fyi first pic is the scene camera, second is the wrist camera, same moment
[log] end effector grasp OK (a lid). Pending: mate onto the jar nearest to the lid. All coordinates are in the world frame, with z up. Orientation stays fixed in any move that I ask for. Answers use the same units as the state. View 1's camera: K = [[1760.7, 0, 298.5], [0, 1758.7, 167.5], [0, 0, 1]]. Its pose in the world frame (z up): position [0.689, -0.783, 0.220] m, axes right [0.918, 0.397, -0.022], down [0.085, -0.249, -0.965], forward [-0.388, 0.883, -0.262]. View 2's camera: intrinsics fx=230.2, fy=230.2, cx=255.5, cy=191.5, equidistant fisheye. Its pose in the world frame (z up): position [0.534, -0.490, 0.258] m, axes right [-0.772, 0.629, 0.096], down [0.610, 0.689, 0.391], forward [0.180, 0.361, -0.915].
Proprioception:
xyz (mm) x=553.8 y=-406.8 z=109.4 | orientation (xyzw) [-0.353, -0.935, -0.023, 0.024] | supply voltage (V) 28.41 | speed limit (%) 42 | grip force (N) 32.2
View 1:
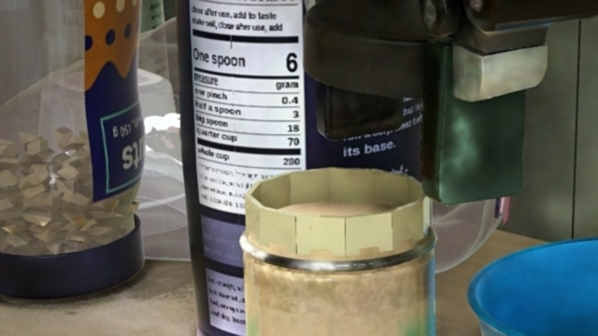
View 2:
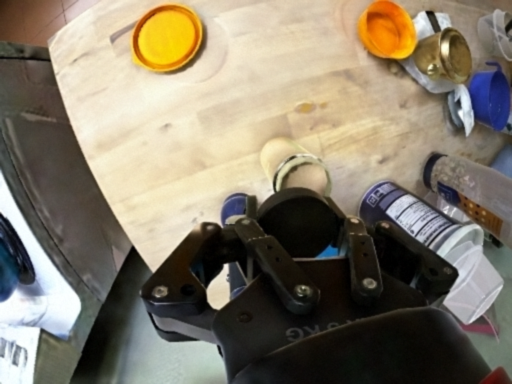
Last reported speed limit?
42%
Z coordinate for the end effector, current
109.4 mm
